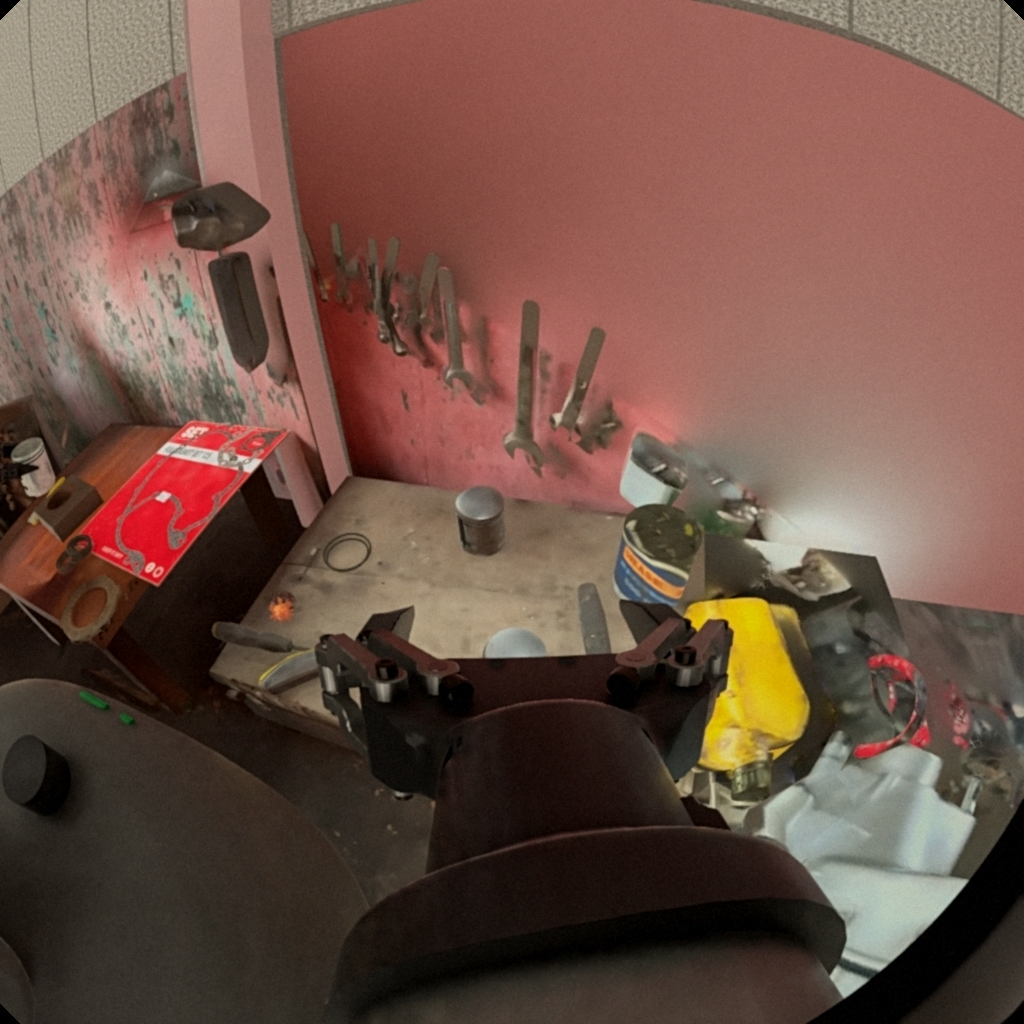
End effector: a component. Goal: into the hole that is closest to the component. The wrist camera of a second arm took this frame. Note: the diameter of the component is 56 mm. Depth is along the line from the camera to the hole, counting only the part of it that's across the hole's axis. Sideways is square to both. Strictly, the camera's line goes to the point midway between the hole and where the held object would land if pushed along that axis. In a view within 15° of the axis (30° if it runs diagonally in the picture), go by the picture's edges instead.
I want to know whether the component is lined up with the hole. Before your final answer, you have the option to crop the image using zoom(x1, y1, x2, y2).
zoom(0, 410, 120, 530)
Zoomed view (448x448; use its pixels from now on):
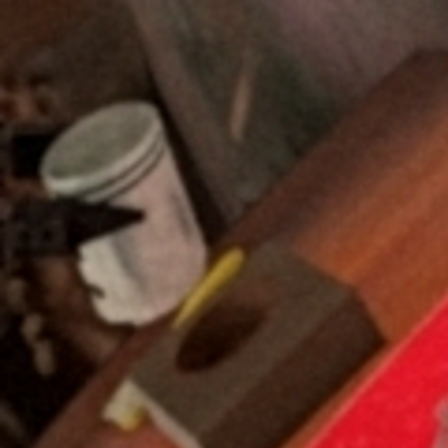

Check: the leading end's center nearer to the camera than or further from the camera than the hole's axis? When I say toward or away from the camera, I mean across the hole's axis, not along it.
further

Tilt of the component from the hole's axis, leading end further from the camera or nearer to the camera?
further

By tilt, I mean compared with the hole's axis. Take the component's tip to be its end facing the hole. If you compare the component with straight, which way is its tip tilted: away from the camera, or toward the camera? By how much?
Away from the camera, 8.1 degrees
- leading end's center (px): (153, 282)
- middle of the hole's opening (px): (224, 327)
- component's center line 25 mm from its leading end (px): (133, 233)
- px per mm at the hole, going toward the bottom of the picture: 2.2
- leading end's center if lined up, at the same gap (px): (187, 268)
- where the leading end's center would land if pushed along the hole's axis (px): (189, 340)
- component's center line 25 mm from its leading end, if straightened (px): (124, 235)
